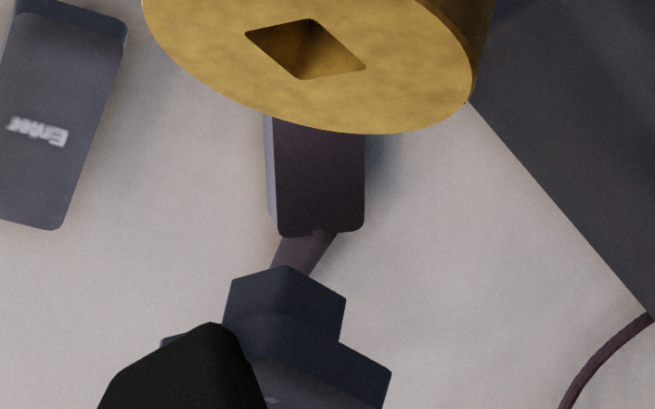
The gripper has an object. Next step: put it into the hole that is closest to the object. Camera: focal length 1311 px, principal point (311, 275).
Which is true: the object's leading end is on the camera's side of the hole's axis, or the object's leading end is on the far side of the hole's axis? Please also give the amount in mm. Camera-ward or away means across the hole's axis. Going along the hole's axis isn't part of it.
far side, 3.2 mm
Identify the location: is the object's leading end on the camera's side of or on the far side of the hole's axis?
far side
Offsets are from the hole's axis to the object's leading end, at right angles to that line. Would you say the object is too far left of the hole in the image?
No
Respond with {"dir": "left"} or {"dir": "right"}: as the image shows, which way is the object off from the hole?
{"dir": "right"}
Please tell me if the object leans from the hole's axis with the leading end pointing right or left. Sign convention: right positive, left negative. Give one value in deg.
-3
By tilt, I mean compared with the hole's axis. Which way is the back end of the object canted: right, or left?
It's canted right.
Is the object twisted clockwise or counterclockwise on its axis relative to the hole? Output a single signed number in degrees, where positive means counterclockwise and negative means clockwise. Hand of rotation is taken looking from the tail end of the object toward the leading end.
8
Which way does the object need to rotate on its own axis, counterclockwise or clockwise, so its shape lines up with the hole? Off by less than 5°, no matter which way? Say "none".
clockwise
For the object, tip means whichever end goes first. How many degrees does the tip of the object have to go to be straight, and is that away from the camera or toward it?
5°, toward the camera
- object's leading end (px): (288, 290)
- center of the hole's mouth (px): (305, 50)
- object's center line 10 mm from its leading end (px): (268, 385)
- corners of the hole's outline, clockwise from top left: (240, 32), (312, 17), (370, 69), (299, 81)
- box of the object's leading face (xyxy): [227, 263, 350, 315]
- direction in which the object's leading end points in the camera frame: [0.18, -0.89, 0.41]
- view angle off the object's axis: 67°
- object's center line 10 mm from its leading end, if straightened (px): (261, 386)
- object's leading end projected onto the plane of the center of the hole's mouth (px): (347, 78)
